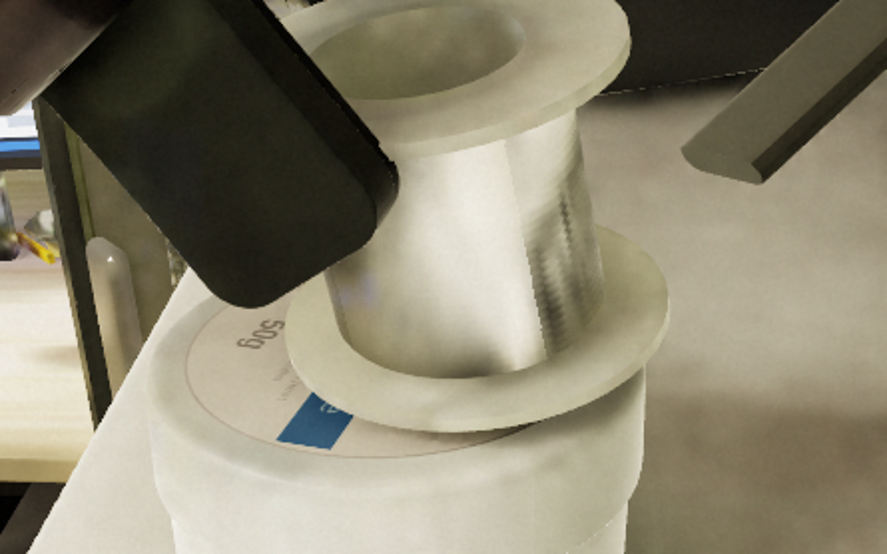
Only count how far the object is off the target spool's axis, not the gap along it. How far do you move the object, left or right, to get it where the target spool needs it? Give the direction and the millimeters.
9.8 mm left
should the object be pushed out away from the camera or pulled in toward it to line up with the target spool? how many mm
pushed out away from the camera, 1.8 mm
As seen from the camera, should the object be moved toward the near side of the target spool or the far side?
far
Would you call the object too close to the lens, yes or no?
Yes
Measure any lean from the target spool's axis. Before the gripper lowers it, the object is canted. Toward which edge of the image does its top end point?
Left
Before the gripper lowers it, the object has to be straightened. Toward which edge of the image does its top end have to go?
Right
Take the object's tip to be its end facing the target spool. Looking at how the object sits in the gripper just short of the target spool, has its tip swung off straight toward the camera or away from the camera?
Its tip has swung 4.6° away from the camera.
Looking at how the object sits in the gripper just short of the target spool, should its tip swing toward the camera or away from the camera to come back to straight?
Its tip should swing 4.6° toward the camera.
